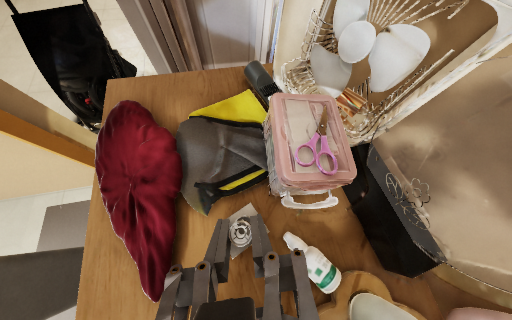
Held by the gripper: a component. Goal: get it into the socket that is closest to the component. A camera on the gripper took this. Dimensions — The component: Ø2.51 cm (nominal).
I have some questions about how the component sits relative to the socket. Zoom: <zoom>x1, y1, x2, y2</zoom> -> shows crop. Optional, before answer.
<zoom>200, 170, 300, 270</zoom>
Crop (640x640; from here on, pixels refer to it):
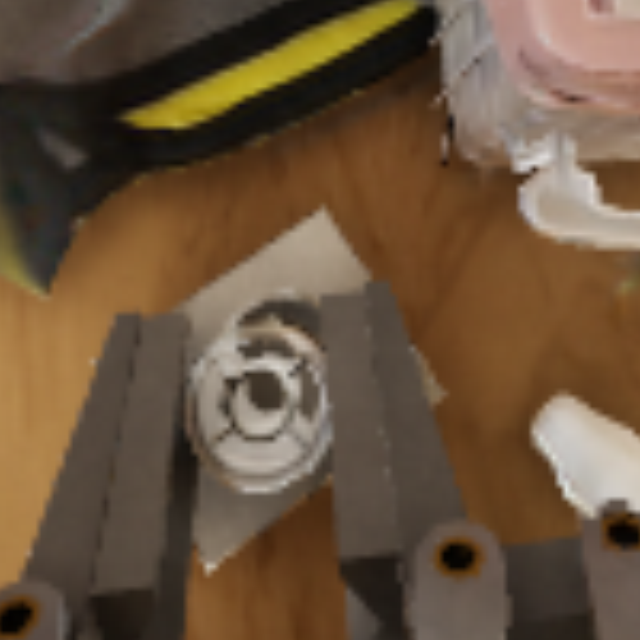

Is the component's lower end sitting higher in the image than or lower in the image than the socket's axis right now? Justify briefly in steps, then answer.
Leading end at [269, 387], socket at [284, 363]
Gap along the axis ≈ 2.6 mm
Pushed straight in, it lands at [269, 387]
Its miss has a component of 23.9 px toward the bottom of the picture
Scale that way ≈ 5.71 px/mm
Offset = 23.9 / 5.71 = 4.2 mm
=> Lower

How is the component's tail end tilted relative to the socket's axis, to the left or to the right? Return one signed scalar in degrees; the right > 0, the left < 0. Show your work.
Leading end at [269, 387]
30 mm back along its center line: [260, 403]
If it were straight, that would be at [262, 390]
The difference has a component of 1.6 px to the left
At about 6.26 px/mm, that's 1.6 / 6.26 = 0.3 mm
Its tail end leans asin(0.3 / 30) = 1° that way, so its leading end points to the right
=> -1

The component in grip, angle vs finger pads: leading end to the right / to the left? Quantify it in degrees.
1° left

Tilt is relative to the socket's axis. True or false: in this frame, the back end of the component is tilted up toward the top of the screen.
False
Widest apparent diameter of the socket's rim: 149 px
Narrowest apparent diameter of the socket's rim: 138 px
